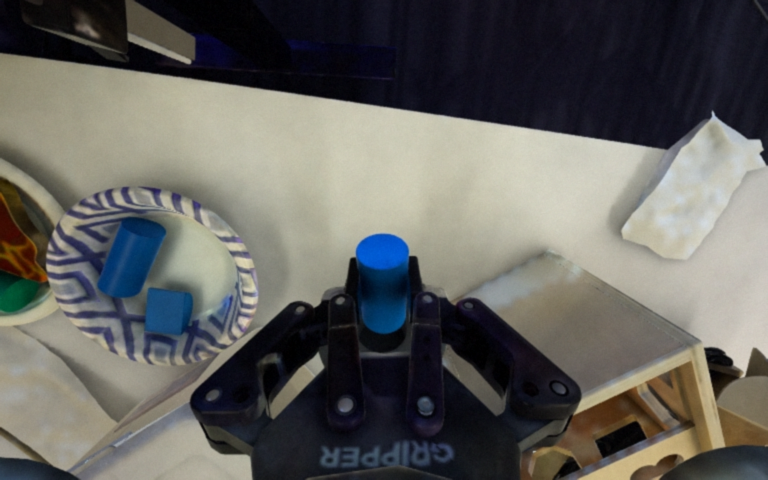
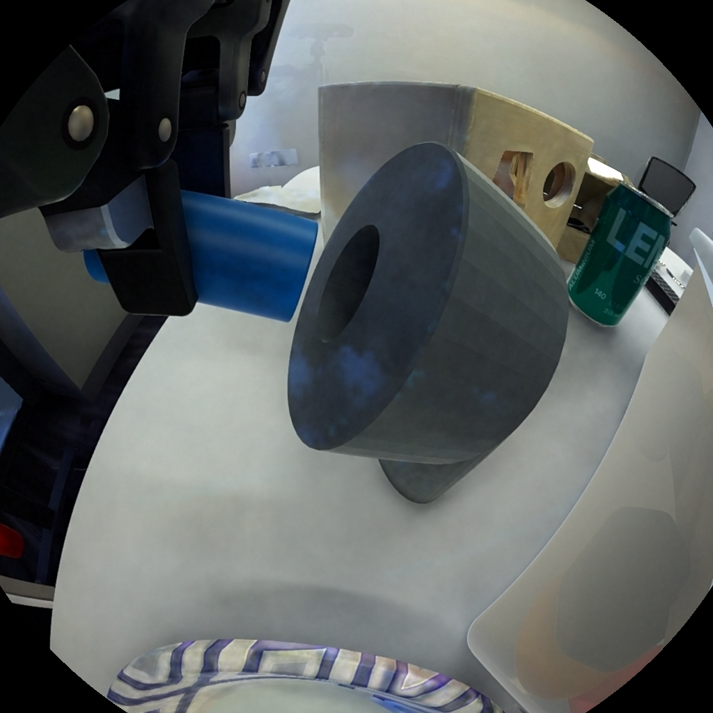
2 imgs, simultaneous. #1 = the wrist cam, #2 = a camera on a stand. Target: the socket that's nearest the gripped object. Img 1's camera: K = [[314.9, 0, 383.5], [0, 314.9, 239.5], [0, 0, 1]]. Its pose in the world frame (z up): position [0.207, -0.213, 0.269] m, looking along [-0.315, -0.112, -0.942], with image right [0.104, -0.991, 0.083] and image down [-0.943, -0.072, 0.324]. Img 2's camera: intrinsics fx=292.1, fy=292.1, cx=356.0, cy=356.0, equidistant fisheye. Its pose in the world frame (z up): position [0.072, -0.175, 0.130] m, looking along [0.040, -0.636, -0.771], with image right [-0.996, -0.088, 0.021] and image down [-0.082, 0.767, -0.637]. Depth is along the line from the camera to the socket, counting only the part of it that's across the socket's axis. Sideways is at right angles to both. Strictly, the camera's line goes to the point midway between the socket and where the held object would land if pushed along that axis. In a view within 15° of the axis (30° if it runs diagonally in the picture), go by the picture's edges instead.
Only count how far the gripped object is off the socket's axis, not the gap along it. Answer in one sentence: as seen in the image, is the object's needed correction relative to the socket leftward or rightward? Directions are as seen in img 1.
Its needed correction is leftward.
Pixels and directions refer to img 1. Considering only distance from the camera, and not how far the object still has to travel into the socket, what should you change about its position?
Move it closer to the camera
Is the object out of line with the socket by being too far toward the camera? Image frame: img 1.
No
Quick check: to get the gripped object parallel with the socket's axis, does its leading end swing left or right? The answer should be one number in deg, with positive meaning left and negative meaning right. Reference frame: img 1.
1
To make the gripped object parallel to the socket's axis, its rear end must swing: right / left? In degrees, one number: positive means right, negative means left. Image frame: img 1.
1
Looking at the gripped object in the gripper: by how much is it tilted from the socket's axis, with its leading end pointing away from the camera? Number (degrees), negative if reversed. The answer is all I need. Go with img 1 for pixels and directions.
-7
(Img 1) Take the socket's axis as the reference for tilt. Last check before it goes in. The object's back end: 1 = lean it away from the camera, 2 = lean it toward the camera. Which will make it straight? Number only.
2
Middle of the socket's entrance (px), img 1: [381, 327]
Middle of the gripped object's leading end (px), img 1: [384, 314]
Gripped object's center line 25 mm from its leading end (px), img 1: [383, 290]
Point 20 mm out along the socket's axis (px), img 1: [381, 313]
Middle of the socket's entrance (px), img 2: [344, 281]
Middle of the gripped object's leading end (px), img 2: [301, 272]
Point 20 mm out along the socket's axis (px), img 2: [276, 254]
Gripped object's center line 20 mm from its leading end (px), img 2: [232, 254]
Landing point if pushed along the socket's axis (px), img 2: [337, 286]
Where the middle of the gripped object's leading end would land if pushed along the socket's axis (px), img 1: [384, 322]
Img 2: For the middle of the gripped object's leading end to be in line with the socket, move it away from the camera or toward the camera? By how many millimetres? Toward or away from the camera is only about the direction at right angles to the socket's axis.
Toward, 3.7 mm
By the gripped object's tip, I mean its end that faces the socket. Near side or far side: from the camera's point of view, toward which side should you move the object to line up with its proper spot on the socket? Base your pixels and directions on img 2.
Near side
